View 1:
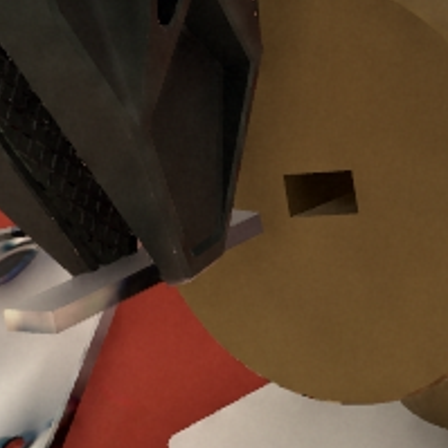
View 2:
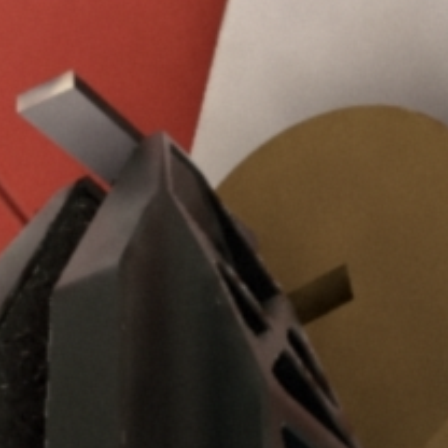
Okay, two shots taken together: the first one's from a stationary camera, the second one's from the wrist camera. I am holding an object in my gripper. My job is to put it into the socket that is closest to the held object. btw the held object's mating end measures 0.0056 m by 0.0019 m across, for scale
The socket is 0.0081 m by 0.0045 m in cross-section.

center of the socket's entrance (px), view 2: (317, 297)
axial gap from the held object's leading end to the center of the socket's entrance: 14 mm
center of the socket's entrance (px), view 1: (320, 194)
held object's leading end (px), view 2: (238, 252)
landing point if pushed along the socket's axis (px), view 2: (316, 303)
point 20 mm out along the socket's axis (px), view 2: (200, 221)
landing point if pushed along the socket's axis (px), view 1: (321, 188)
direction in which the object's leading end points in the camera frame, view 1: [0.59, -0.24, 0.77]
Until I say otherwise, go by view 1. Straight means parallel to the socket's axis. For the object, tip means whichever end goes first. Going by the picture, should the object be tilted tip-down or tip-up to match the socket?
tip-down
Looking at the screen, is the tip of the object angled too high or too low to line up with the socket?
Too high
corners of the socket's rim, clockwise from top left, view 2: (282, 296), (345, 262), (354, 299), (289, 333)
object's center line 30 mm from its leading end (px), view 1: (33, 318)
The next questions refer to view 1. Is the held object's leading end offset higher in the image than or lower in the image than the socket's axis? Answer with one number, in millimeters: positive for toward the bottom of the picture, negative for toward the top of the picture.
0
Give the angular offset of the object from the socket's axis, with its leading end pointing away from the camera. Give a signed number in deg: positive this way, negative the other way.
-5
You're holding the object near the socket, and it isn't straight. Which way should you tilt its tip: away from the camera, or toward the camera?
away
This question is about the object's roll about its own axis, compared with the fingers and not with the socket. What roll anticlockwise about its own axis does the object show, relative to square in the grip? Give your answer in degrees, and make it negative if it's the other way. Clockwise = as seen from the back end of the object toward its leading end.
-2
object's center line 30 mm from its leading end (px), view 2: (55, 94)
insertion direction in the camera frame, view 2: [0.61, 0.50, 0.61]
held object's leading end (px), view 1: (247, 217)
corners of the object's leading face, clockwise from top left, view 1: (227, 208), (265, 207), (269, 227), (230, 227)
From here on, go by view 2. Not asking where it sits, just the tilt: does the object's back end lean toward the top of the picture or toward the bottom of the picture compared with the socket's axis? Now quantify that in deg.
up, 5 degrees
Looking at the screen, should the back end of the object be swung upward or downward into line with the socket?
downward
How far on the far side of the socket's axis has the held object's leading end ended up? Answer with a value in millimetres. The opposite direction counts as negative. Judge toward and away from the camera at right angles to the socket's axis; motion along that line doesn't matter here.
0
